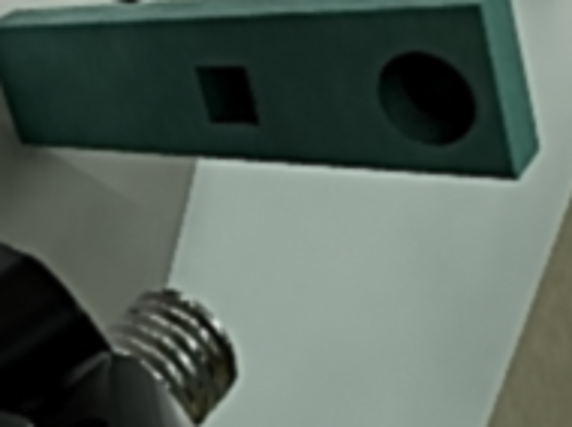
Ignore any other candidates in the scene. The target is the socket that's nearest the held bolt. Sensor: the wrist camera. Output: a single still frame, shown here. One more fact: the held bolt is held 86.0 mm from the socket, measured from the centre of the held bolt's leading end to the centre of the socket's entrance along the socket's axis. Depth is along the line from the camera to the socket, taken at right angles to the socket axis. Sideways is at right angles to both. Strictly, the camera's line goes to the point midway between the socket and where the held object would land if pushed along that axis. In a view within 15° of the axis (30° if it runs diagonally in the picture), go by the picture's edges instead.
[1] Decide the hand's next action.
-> Swing the held bolt's tail end 4.9° nearer to the camera, pivoting on its leading end. Then guide it straight in.
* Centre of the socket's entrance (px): (424, 99)
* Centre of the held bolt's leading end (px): (192, 335)
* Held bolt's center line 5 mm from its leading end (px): (172, 357)
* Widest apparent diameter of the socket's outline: 107 px
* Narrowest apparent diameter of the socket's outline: 83 px
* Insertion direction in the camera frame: [0.59, -0.34, 0.73]
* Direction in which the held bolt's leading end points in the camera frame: [0.61, -0.41, 0.68]
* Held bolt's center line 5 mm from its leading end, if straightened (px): (172, 356)
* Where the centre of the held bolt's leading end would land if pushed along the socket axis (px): (423, 97)
